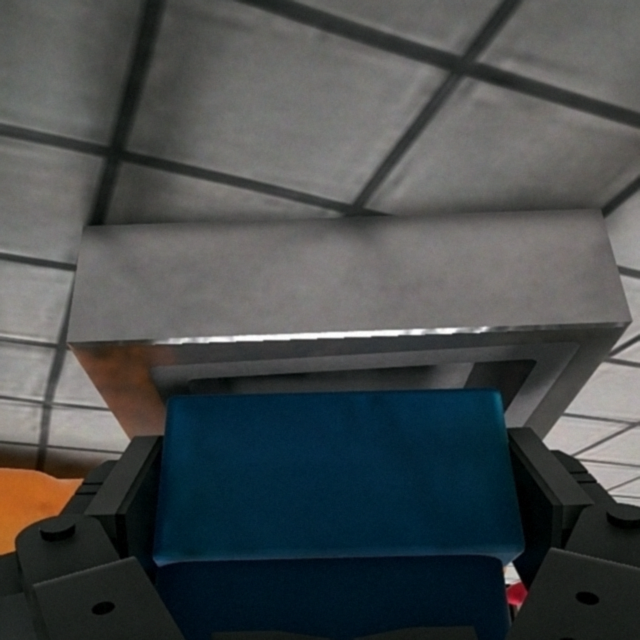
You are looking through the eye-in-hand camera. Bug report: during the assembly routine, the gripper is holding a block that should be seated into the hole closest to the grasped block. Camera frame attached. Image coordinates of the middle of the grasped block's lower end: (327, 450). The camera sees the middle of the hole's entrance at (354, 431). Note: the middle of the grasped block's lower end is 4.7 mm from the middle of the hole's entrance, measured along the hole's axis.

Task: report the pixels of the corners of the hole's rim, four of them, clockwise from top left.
(183, 373), (537, 359), (472, 471), (224, 481)
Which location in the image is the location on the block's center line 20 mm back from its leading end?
(329, 536)
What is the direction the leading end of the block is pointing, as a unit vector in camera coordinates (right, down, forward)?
[-0.02, -0.86, 0.52]
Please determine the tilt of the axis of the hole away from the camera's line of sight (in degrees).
69
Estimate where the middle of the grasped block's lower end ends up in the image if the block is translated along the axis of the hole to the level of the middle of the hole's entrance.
(326, 431)
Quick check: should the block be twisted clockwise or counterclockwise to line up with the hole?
counterclockwise
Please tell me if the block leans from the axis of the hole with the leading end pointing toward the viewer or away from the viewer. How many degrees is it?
2° away
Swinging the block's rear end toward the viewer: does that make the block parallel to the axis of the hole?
no
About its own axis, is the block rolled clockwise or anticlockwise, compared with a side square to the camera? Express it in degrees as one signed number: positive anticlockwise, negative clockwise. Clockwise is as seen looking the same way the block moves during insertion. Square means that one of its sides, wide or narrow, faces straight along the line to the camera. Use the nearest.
-3
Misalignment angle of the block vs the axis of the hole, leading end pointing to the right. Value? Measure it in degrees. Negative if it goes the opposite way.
1
